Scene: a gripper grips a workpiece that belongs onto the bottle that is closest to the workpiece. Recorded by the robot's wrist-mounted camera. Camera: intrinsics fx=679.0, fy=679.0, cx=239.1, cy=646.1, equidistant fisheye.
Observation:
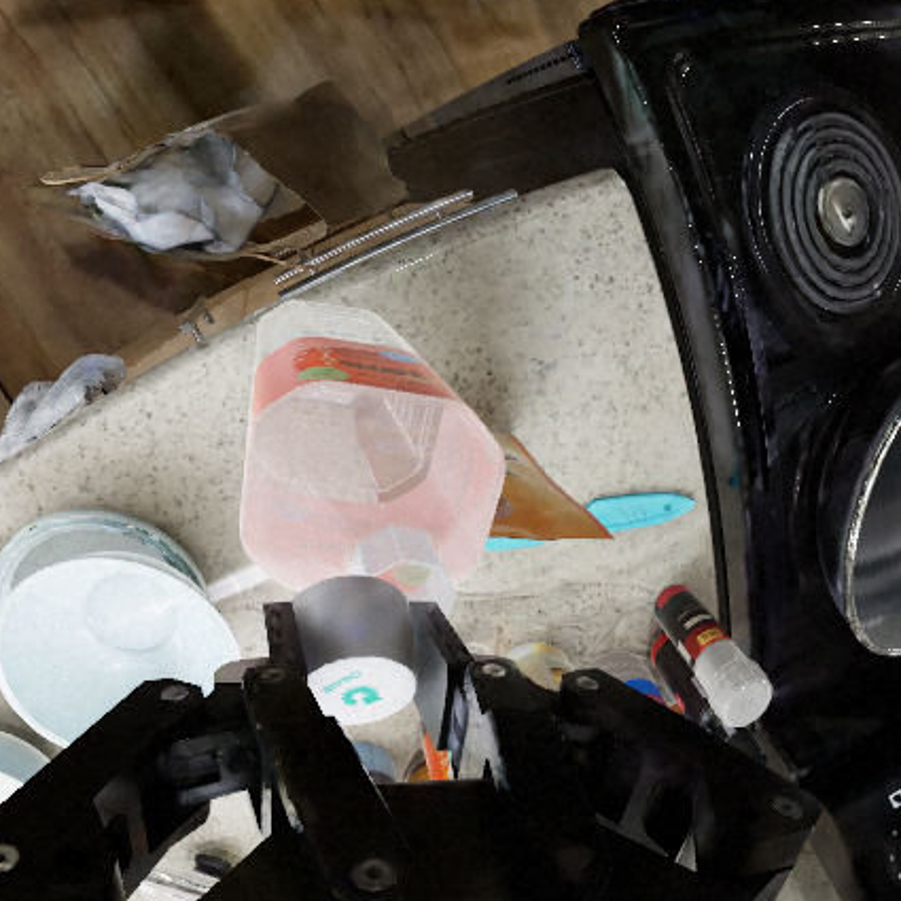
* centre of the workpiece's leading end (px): (346, 618)
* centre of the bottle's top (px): (406, 602)
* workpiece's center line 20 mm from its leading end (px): (355, 682)
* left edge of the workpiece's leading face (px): (284, 631)
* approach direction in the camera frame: [0.03, -0.59, 0.80]
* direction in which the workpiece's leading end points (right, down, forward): [-0.01, -0.79, 0.61]
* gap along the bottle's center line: 0.0053 m
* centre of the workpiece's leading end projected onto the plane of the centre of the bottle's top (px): (344, 606)
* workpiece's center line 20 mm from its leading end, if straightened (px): (355, 666)
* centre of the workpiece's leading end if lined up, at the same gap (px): (409, 613)
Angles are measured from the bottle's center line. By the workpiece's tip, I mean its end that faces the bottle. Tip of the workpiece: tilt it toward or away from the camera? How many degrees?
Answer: Away, 16°
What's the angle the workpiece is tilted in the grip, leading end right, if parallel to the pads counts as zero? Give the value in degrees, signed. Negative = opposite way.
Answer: 0
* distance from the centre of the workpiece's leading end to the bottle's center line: 0.0165 m
